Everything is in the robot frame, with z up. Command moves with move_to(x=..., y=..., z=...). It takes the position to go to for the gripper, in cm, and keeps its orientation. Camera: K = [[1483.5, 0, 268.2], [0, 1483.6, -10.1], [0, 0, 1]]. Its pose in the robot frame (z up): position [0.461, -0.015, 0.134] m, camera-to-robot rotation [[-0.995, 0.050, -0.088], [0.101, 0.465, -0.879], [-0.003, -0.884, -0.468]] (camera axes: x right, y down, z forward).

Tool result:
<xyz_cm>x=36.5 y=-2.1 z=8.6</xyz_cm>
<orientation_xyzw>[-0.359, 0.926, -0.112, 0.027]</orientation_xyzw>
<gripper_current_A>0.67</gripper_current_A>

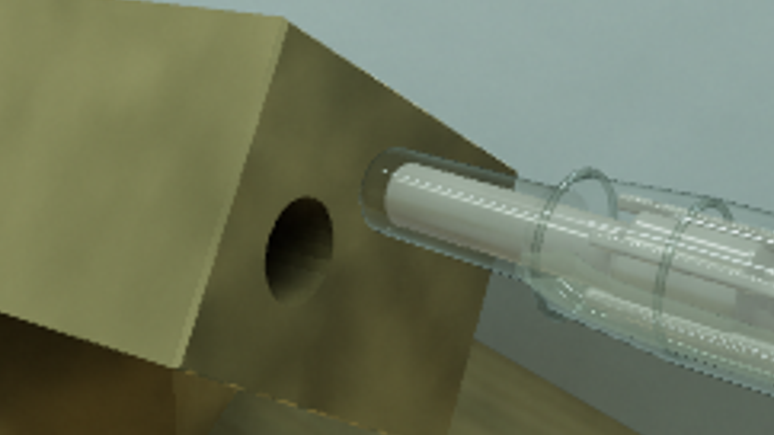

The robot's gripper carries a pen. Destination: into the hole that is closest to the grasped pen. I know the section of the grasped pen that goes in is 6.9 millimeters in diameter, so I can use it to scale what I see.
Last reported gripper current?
0.67 A

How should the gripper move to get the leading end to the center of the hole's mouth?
move_to(x=37.2, y=-1.7, z=8.3)
